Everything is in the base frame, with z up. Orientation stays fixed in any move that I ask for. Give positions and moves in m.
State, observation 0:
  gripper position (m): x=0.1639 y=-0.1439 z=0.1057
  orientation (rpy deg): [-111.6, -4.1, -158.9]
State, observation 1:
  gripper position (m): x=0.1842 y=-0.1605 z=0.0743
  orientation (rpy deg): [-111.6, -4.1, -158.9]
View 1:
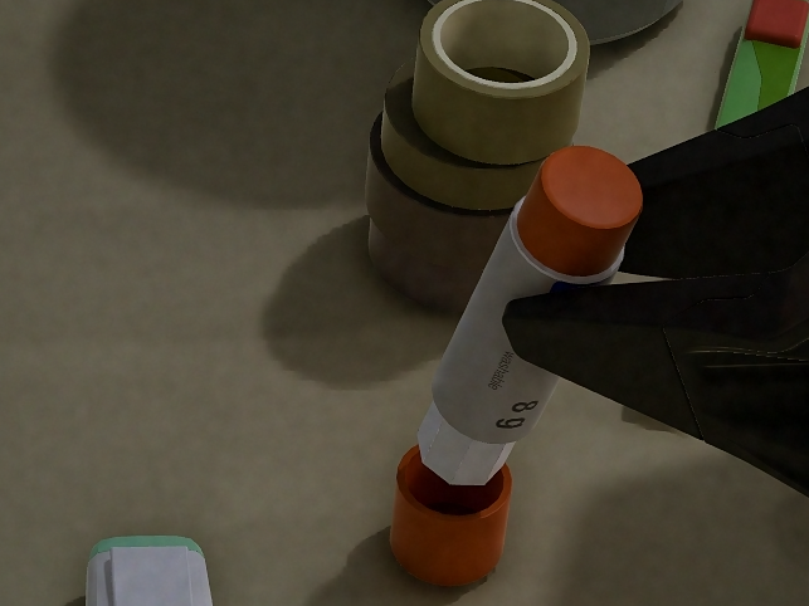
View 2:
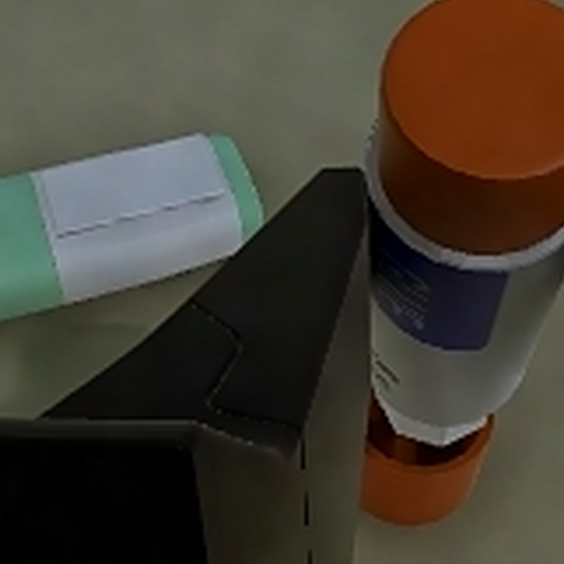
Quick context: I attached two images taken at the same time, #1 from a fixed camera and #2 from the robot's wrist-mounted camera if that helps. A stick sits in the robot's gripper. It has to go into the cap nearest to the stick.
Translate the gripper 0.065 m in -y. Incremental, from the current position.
x=0.0000 y=-0.0650 z=0.0000
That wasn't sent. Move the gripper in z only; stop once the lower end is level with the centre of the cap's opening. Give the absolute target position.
x=0.1842 y=-0.1605 z=0.0679
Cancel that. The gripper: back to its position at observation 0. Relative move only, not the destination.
x=-0.0203 y=0.0166 z=0.0314
